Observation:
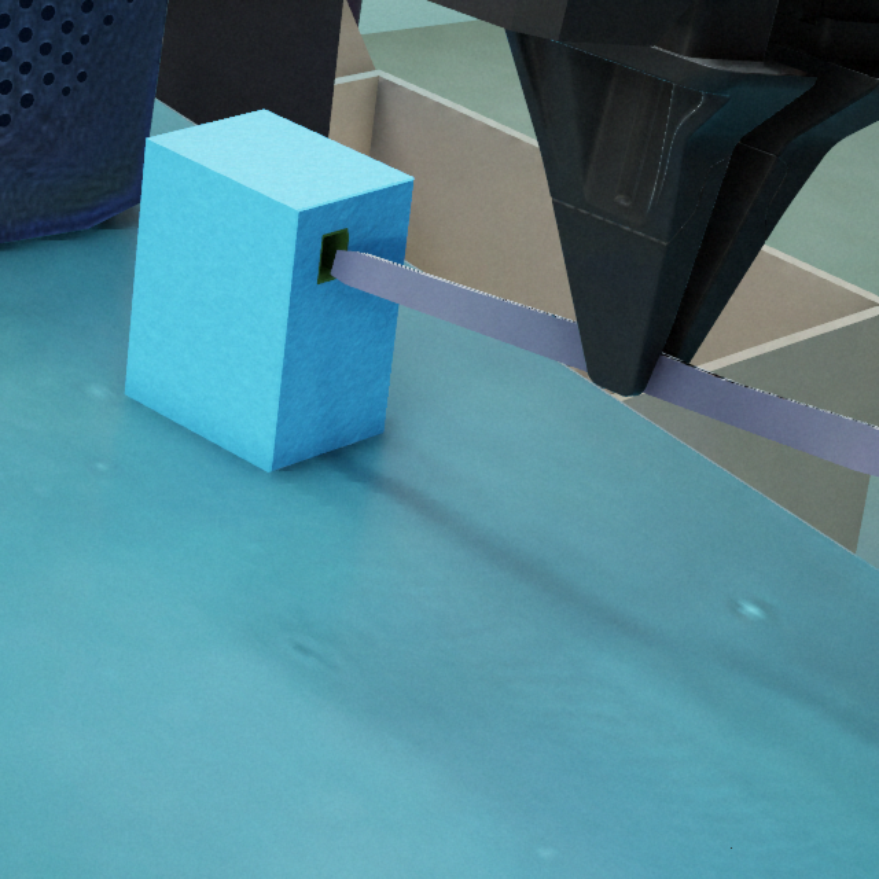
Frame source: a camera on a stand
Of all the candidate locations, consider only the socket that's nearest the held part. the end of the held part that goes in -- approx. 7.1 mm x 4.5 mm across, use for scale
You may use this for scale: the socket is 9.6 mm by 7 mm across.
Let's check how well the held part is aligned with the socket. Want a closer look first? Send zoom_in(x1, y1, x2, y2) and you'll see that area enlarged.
zoom_in(280, 170, 440, 330)
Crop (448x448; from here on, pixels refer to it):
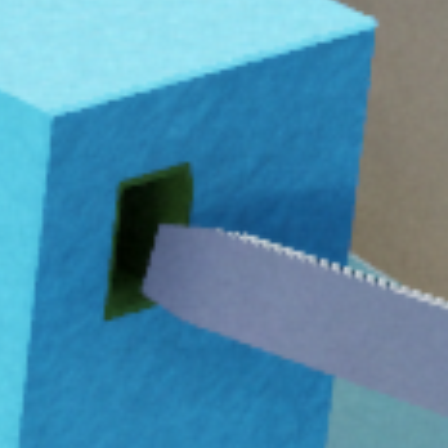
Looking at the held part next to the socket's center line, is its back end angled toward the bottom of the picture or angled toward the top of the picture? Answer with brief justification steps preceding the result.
Leading end at (168,261)
20 mm back along its center line: (374,335)
If it were straight, that would be at (368,358)
The difference has a component of 23.5 px toward the top of the picture
At about 14.18 px/mm, that's 23.5 / 14.18 = 1.7 mm
Its back end leans asin(1.7 / 20) = 5° that way, so its leading end points toward the bottom of the picture
=> up
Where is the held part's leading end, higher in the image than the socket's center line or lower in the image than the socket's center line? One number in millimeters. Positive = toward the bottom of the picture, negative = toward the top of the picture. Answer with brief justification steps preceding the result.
Leading end at (168,261), socket at (149,240)
Gap along the axis ≈ 2.5 mm
Pushed straight in, it lands at (143,249)
Its miss has a component of 10.5 px toward the bottom of the picture
Scale that way ≈ 13.91 px/mm
Offset = 10.5 / 13.91 = 0.8 mm
=> +0.8
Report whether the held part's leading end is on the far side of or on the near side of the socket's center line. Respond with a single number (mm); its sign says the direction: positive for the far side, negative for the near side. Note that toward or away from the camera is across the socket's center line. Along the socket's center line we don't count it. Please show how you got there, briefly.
Leading end at (168,261), socket at (149,240)
Gap along the axis ≈ 2.5 mm
Pushed straight in, it lands at (143,249)
Its miss has a component of 1.6 px to the near side
Scale that way ≈ 8.7 px/mm
Offset = 1.6 / 8.7 = 0.2 mm
=> -0.2
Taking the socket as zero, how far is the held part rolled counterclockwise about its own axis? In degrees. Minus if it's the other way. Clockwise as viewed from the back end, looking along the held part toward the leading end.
-19
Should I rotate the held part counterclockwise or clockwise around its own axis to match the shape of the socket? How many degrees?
counterclockwise, 19°
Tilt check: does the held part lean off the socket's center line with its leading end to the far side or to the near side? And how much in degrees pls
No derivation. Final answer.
far side, 1°
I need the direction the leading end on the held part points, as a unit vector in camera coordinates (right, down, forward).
[-0.74, -0.29, 0.60]
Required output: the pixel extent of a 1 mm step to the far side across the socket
8.7
